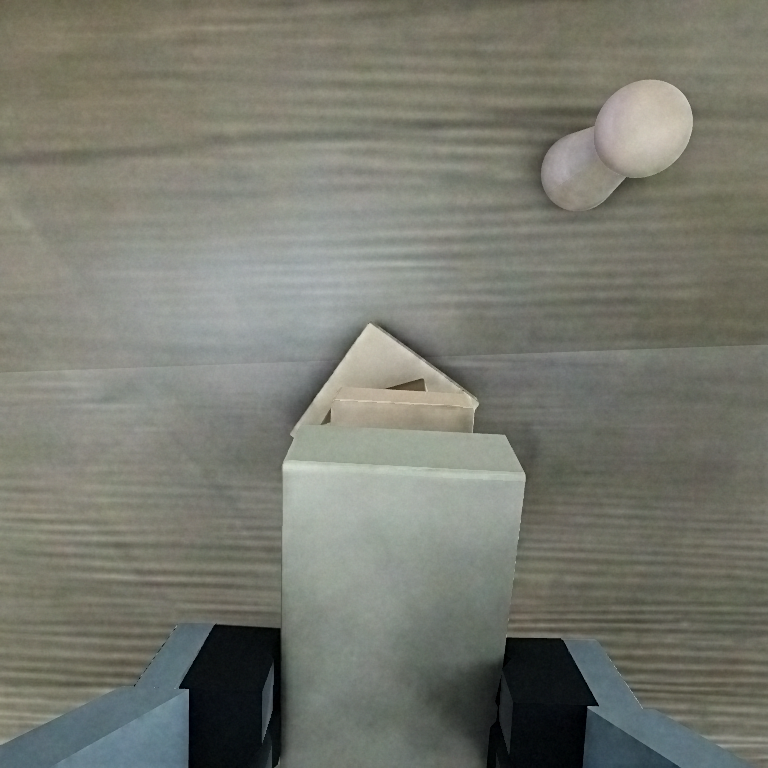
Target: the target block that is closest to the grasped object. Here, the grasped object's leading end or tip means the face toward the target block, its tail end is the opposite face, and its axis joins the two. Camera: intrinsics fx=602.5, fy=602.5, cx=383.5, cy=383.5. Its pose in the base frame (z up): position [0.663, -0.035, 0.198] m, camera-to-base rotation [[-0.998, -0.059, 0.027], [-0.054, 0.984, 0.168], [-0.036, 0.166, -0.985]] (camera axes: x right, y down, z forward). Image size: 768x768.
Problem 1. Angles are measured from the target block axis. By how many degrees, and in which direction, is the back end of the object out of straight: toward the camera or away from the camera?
6°, away from the camera
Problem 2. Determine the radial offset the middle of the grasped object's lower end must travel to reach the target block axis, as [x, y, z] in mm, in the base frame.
[-0.1, 4.0, 0.0]
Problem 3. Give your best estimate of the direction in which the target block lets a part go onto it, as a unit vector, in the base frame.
[0.00, 0.00, -1.00]
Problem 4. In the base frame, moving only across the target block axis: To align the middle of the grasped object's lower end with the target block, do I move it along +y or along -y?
+y
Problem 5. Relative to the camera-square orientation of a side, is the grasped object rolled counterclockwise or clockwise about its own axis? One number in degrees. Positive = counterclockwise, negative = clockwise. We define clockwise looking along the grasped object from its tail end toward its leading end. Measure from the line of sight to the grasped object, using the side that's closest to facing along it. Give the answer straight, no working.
-3
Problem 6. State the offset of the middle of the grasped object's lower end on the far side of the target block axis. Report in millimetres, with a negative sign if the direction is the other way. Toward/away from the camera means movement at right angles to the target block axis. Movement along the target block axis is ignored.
-4.0
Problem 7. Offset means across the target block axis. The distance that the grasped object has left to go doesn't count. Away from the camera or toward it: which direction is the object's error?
Toward the camera.
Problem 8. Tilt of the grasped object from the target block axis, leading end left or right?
left
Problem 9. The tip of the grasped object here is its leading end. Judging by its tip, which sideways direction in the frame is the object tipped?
Left
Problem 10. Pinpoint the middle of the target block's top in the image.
(393, 549)
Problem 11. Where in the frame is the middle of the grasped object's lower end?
(390, 615)
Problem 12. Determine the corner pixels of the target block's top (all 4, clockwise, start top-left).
(328, 397), (477, 405), (454, 690), (317, 680)
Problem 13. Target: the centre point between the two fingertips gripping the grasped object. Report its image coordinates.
(385, 673)
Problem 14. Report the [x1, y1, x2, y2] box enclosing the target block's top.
[317, 397, 477, 690]
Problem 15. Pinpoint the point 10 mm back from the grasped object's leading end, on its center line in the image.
(390, 662)
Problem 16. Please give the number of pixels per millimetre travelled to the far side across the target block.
4.6
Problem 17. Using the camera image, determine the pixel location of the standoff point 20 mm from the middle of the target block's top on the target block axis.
(391, 600)
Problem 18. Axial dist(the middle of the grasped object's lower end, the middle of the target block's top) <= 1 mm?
no
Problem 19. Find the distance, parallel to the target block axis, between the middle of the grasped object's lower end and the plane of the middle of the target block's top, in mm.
31.7 mm
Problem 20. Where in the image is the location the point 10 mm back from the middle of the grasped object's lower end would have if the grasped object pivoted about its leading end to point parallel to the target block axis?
(388, 655)
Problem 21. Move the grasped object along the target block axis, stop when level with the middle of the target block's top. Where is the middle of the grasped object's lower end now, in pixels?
(394, 531)
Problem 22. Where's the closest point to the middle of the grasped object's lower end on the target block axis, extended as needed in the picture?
(389, 639)
